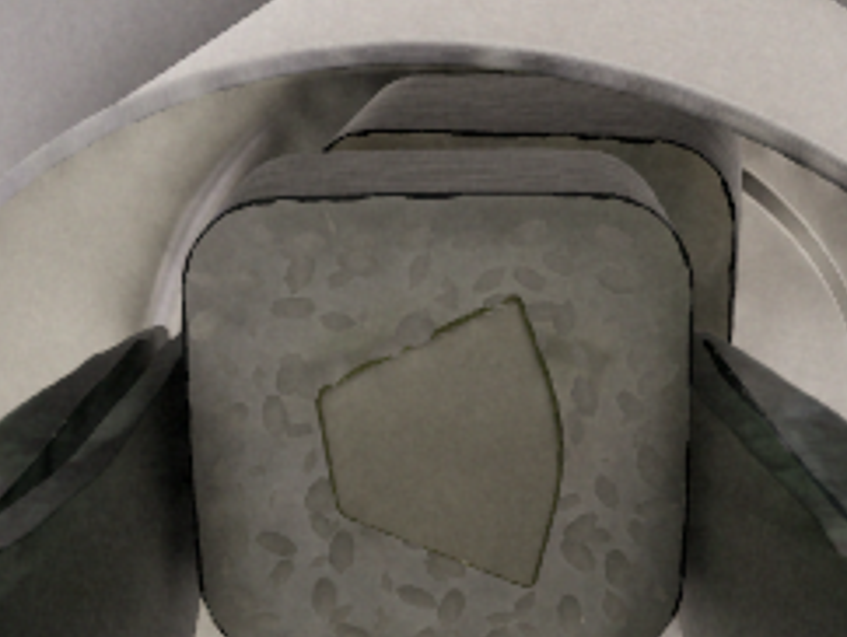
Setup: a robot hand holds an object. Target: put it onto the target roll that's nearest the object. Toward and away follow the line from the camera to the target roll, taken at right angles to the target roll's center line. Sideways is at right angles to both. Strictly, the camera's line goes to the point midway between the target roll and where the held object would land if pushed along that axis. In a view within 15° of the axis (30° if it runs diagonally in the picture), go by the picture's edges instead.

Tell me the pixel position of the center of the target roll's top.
[508, 344]

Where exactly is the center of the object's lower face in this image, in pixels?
[442, 362]

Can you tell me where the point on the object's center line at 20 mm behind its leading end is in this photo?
[437, 430]

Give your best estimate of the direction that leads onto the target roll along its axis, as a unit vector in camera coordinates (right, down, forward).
[0.23, -0.39, 0.89]

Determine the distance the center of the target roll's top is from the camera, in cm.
15.7 cm

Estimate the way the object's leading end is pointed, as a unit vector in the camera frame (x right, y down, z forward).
[0.06, -0.29, 0.96]

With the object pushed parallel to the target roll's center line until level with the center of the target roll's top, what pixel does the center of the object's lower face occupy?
[454, 337]

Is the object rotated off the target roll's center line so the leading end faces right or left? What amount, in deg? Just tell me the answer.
Left, 7 deg

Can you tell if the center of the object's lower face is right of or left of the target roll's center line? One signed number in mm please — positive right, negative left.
-5.1

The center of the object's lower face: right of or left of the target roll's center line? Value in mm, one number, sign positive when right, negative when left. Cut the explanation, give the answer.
-5.1

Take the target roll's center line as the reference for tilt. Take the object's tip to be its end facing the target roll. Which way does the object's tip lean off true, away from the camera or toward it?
Away

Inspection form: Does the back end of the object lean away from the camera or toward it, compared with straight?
The back end leans 10° toward the camera.

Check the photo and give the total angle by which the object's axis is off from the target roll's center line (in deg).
12 deg
